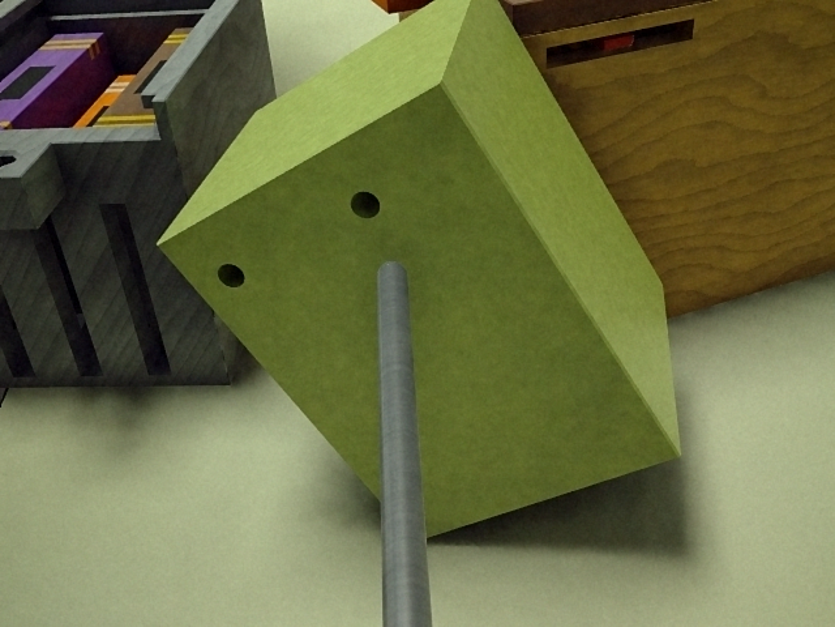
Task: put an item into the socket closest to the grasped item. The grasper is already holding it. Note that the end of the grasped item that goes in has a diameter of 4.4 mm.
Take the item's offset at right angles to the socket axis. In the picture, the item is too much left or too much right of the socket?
Too much right
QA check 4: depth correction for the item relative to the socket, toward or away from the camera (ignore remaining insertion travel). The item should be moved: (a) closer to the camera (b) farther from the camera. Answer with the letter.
b
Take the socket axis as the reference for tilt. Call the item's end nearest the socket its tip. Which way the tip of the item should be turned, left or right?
It should be turned to the right.
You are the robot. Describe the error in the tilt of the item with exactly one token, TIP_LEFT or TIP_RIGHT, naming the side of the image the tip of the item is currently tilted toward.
TIP_LEFT
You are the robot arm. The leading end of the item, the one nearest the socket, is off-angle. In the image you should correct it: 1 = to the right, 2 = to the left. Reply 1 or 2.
1
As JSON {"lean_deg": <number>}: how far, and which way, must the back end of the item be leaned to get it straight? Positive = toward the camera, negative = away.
{"lean_deg": -7}
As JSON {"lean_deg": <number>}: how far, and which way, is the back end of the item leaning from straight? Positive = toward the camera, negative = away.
{"lean_deg": 7}
